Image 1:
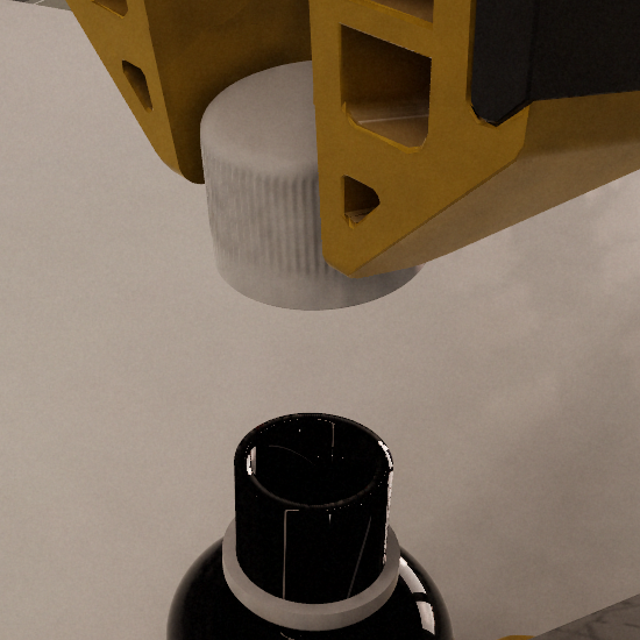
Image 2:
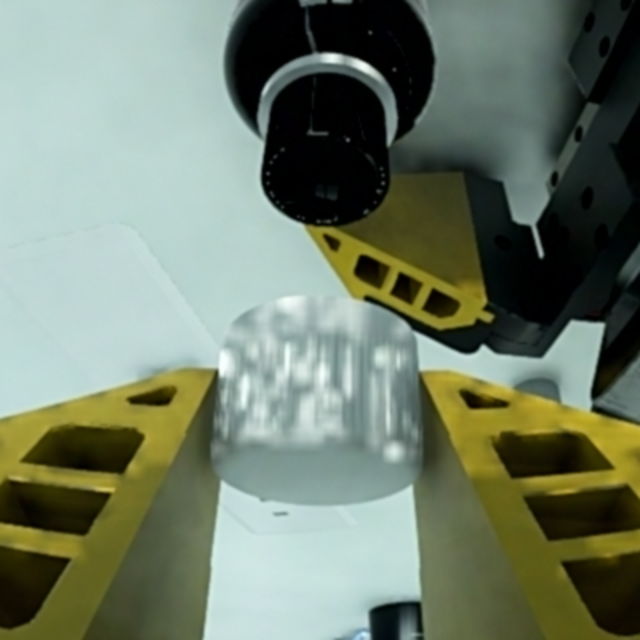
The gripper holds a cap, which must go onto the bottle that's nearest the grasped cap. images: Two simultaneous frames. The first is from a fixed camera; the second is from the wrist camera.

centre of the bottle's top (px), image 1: (312, 461)
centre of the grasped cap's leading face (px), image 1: (320, 246)
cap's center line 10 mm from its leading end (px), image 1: (317, 177)
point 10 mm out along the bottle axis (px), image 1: (314, 407)
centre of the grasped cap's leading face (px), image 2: (320, 348)
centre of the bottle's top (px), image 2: (324, 180)
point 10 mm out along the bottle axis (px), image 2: (323, 219)
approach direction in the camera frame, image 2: [0.05, -0.64, 0.77]
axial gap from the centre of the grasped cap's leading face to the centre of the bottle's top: 36.3 mm
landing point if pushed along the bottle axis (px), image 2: (327, 181)
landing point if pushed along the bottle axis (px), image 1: (313, 462)
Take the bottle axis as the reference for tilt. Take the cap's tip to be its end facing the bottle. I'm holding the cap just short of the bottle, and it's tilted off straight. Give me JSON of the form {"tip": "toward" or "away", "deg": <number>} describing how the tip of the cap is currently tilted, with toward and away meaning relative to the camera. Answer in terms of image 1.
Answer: {"tip": "away", "deg": 4}
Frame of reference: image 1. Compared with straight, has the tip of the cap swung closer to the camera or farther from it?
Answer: farther
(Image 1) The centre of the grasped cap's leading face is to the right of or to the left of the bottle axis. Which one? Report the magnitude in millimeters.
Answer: right, 0.2 mm
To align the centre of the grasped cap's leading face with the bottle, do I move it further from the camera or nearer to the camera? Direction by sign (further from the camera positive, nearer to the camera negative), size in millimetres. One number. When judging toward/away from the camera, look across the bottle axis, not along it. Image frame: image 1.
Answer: 0.4
